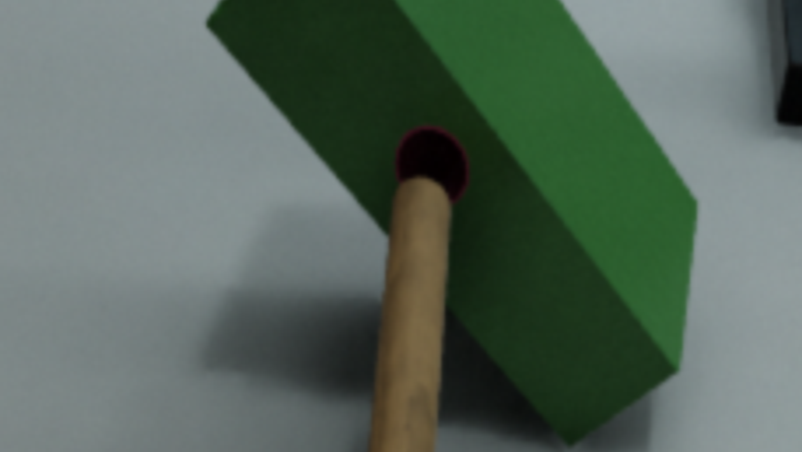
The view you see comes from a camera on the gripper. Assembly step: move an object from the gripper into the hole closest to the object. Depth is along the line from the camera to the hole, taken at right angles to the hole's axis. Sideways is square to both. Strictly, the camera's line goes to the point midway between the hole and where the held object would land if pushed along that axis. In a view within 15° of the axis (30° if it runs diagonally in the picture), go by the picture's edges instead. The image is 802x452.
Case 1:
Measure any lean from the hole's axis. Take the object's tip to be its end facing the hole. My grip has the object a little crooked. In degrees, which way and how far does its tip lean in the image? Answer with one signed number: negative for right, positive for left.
8°
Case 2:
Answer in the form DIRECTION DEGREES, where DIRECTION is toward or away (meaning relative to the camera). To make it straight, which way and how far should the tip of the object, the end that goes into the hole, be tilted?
away 3
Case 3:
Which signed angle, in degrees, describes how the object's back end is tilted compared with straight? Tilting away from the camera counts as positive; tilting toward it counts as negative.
+3°
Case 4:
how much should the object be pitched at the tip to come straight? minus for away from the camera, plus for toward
-3°
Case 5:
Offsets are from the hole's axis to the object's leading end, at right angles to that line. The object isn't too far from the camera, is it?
Yes, it is.
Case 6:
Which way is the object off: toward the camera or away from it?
Away from the camera, 2.9 mm.
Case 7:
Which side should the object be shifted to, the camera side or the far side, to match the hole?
The camera side, 2.9 mm.
